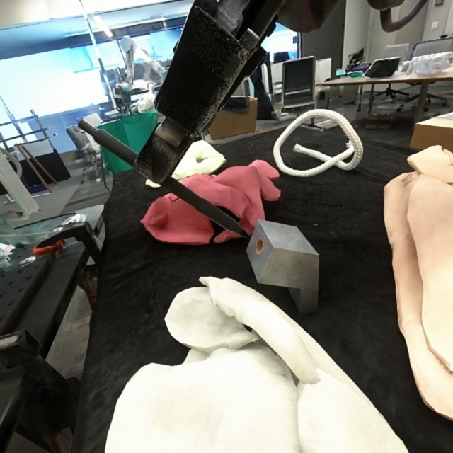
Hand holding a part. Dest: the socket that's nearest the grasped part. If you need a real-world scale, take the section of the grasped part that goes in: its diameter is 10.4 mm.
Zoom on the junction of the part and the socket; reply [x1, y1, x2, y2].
[190, 180, 290, 280]
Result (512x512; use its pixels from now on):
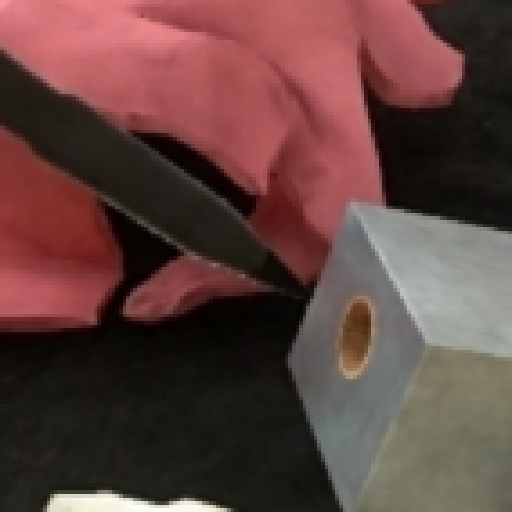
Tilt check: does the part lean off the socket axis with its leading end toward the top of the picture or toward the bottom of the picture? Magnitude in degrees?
22° down
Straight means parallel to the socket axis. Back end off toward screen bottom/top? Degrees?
Toward screen top, 22°
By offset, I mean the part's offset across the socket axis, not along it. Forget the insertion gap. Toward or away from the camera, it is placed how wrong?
Too far away from the camera
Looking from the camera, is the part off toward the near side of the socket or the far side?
Far side
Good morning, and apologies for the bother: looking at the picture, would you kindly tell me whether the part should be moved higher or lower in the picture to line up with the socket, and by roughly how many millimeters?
Lower, by 5 mm
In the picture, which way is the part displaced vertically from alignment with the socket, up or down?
Up
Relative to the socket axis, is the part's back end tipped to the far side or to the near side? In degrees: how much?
4° to the near side
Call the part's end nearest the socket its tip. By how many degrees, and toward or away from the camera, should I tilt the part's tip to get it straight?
4 degrees, toward the camera.
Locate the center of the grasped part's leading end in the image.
x=304, y=293
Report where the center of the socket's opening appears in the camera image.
x=355, y=336
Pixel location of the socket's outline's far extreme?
x=341, y=333
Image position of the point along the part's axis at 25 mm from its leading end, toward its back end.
x=180, y=209
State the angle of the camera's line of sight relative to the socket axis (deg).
66
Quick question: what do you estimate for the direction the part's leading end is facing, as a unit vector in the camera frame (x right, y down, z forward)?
[0.80, 0.53, 0.28]
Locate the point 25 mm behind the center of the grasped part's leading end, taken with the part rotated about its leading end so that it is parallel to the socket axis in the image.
x=156, y=266
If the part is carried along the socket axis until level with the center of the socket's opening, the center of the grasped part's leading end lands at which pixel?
x=350, y=301
